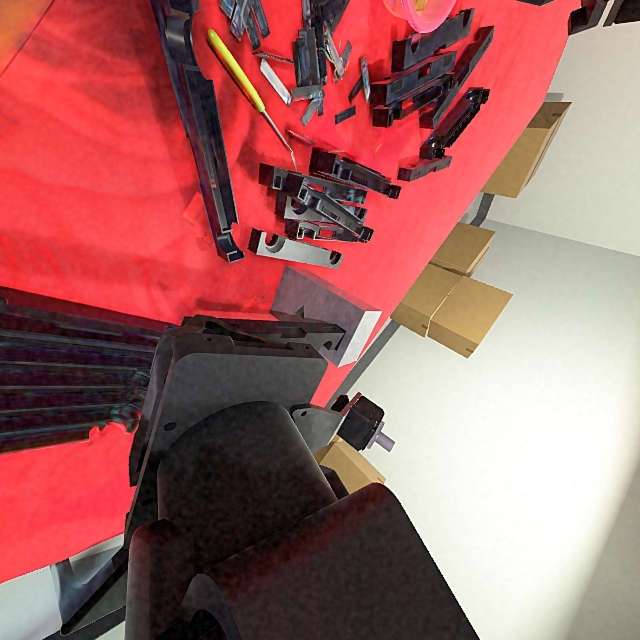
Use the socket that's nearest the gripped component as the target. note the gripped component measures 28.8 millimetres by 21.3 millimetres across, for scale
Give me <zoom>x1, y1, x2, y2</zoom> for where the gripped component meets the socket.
<zoom>280, 290, 380, 390</zoom>
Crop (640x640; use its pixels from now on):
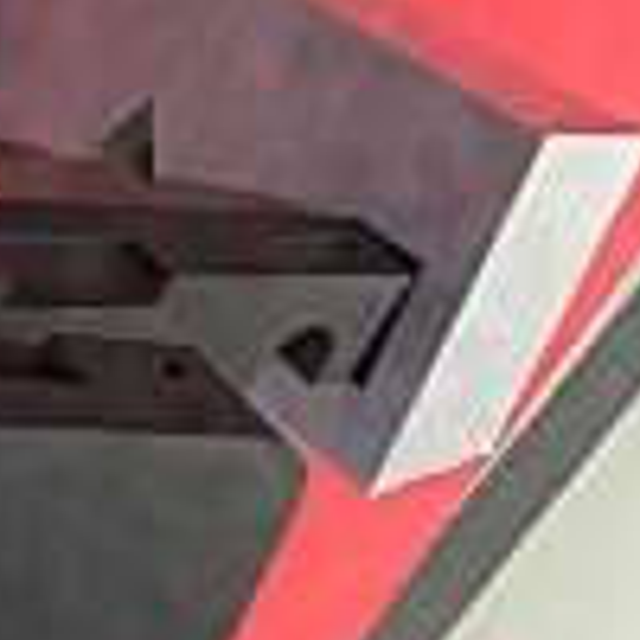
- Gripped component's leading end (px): (343, 298)
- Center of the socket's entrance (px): (350, 297)
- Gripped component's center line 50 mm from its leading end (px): (197, 303)
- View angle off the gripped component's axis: 33°
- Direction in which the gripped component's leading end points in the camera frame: [0.59, 0.04, 0.80]
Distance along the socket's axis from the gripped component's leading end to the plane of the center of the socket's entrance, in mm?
Can't tell exactly from this far: probably 0 to 28 mm. A closer look would help.
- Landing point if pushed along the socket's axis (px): (357, 296)
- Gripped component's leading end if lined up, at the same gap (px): (336, 299)
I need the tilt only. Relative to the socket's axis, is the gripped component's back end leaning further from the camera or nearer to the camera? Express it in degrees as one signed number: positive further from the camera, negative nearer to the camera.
-1
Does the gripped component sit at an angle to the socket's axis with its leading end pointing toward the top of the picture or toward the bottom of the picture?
Down
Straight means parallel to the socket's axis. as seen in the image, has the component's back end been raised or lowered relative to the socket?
it's been raised.
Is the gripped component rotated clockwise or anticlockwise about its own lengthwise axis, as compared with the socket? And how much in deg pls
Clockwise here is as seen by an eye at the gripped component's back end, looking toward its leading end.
Clockwise, 6°
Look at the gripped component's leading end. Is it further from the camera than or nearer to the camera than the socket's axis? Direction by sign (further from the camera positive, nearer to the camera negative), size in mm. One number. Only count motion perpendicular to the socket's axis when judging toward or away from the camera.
-1.9
